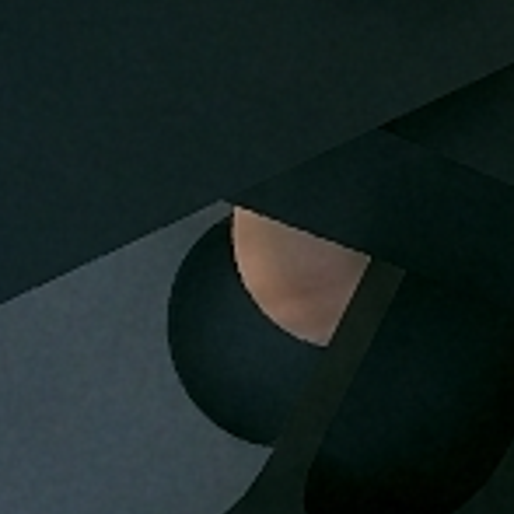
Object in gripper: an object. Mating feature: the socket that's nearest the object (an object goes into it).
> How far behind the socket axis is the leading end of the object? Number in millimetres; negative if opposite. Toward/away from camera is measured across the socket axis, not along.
1.5
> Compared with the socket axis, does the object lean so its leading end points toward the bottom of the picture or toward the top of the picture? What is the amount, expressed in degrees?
0 degrees
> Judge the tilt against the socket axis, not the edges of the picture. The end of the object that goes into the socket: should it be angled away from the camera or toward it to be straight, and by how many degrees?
Toward the camera, 6°
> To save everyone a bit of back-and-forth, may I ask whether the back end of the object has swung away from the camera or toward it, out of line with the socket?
Toward
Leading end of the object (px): (338, 236)
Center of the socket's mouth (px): (287, 322)
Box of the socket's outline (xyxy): [166, 202, 394, 447]
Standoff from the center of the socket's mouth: 14.1 mm
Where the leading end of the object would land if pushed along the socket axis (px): (280, 253)
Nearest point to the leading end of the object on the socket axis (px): (345, 308)
